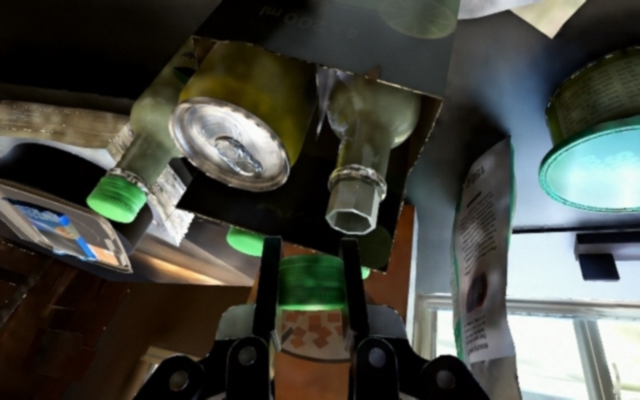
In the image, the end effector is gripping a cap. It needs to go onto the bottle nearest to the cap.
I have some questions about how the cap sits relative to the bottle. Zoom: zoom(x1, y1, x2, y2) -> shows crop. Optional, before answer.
zoom(230, 120, 420, 310)
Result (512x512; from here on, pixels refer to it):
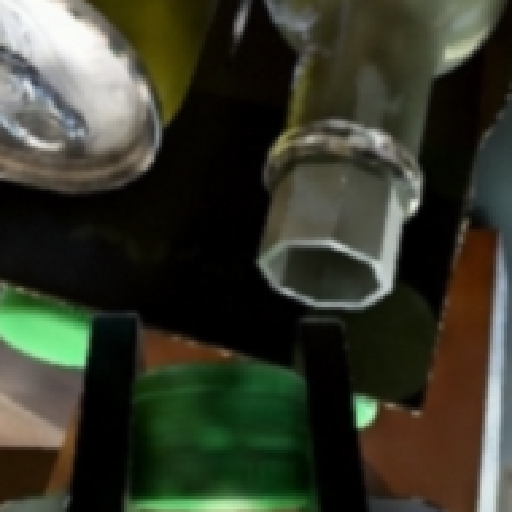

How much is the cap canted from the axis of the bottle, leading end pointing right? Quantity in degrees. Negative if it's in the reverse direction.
-14

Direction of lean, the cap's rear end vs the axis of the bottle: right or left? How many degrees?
14° right

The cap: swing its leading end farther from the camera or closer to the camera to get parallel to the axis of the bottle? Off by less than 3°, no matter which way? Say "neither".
farther

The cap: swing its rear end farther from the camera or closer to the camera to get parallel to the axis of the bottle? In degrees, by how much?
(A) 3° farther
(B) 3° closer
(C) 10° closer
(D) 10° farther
C

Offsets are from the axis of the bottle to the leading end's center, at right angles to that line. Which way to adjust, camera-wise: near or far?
Near.

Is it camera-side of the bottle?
No.

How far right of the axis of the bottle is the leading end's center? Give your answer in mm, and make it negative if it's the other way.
-12

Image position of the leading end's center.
[218, 379]

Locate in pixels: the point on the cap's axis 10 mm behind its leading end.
[218, 451]

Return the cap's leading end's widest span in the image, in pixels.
180

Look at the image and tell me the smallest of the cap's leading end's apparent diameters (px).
37

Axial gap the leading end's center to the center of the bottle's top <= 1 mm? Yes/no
no

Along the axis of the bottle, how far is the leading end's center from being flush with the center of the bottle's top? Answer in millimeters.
19 mm

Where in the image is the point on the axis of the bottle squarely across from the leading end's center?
[299, 393]

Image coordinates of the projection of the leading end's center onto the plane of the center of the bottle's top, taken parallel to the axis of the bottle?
[248, 265]
